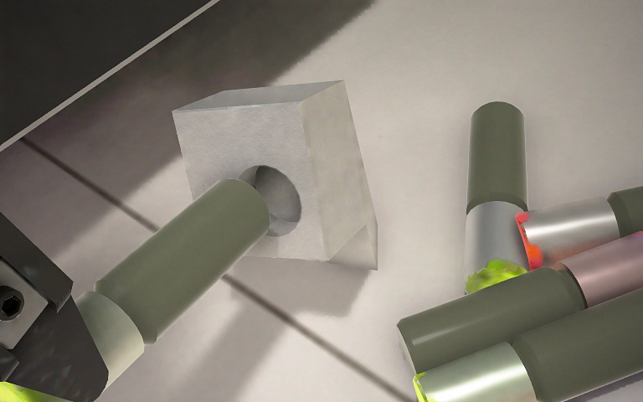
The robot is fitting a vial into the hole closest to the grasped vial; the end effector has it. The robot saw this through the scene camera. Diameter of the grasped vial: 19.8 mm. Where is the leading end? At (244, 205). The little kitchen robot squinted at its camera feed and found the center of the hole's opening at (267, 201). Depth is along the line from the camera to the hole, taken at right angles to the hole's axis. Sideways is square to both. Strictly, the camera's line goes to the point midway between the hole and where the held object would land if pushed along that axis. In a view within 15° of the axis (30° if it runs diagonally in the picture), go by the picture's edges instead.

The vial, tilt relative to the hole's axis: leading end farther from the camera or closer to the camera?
closer
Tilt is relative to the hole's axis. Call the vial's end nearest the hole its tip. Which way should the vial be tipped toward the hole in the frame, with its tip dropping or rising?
dropping
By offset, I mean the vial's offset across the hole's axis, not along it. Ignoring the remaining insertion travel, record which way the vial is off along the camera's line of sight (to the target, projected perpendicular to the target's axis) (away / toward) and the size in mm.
Away, 4.7 mm
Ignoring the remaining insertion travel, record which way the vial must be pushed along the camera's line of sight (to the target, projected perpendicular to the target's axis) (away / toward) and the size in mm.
Toward, 4.7 mm
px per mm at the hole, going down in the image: 3.5
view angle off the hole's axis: 38°
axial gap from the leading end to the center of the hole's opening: 3.5 mm
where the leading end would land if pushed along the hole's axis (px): (251, 200)
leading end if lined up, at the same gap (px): (260, 206)
